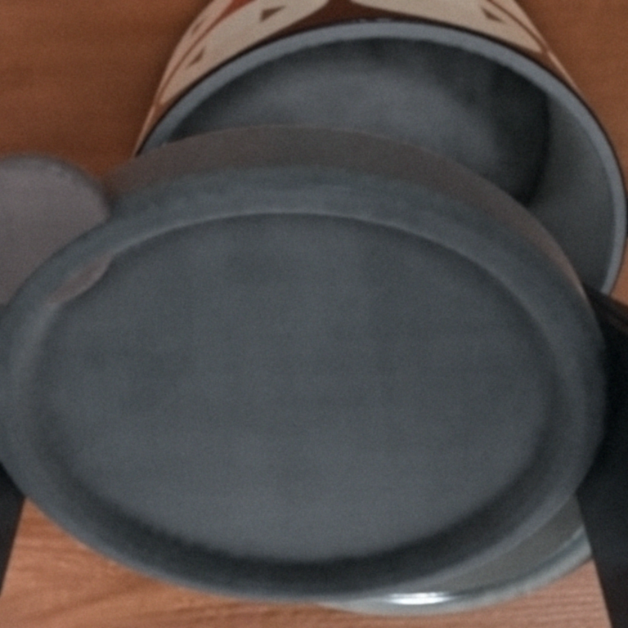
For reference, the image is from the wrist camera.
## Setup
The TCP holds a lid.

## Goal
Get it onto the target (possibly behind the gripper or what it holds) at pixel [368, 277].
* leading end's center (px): (296, 386)
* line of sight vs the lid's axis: 46°
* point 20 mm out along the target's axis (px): (381, 394)
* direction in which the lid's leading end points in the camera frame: [0.01, -0.64, 0.77]
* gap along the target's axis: 12 mm
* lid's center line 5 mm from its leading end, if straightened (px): (295, 418)
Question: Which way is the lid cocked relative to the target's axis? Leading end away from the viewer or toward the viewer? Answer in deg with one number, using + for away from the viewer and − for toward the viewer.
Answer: 0
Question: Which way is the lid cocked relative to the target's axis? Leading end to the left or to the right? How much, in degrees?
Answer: right, 1°
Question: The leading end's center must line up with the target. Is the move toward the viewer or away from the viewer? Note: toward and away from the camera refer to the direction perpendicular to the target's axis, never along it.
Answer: toward
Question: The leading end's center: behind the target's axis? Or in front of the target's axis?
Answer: behind
